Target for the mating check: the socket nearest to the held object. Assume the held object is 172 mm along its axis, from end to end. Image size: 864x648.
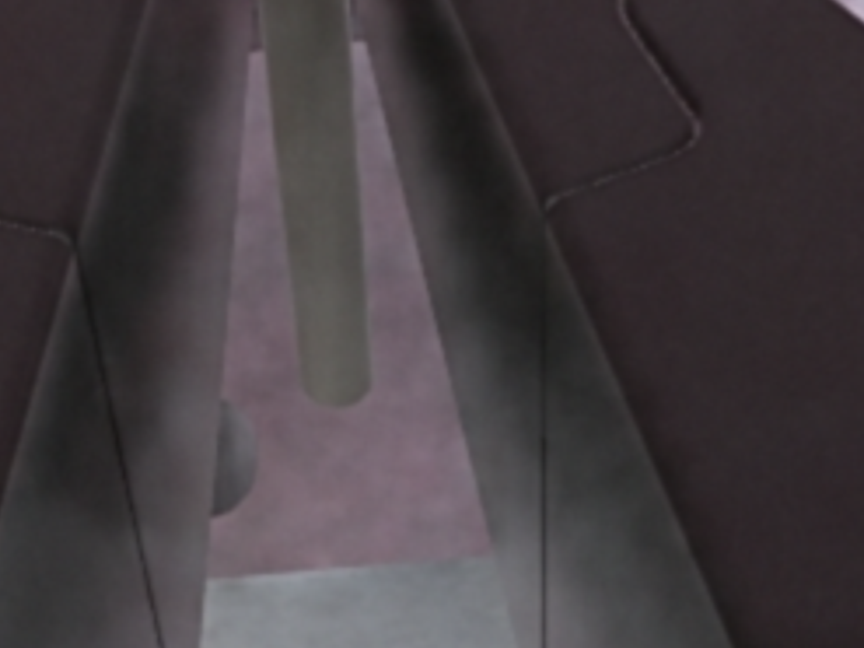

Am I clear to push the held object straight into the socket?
Not yet. Tilt the held object's back end 9° toward the viewer, pivoting on its leading end. Move the held object 9.9 mm to the left and 3.2 mm away from the viewer. Then push it straight in.
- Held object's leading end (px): (337, 385)
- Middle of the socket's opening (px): (185, 458)
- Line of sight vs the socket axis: 35°
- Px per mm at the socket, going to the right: 15.9
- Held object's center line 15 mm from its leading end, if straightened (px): (318, 224)
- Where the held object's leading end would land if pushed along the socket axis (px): (348, 478)
